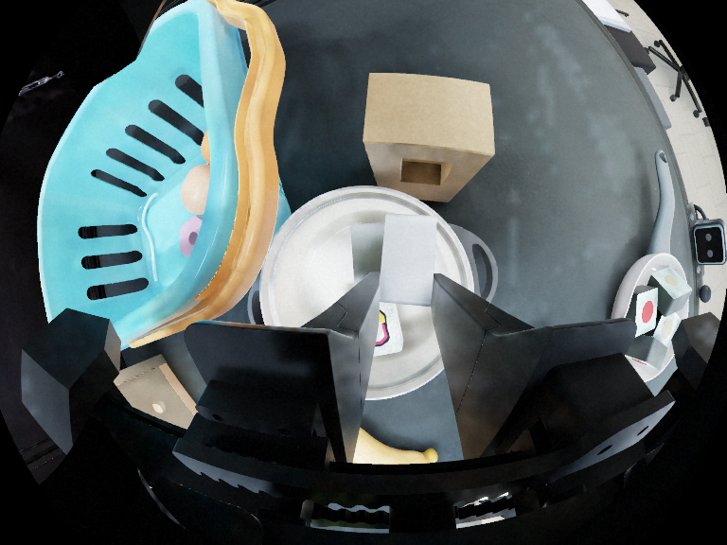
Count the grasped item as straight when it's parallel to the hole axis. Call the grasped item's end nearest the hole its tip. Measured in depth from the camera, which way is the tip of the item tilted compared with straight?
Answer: Away from the camera
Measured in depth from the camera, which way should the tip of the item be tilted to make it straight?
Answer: Toward the camera
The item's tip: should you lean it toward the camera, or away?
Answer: toward
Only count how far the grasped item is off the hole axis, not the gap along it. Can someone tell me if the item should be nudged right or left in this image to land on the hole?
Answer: It should be nudged right.
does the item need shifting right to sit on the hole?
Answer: yes
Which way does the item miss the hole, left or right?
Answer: left
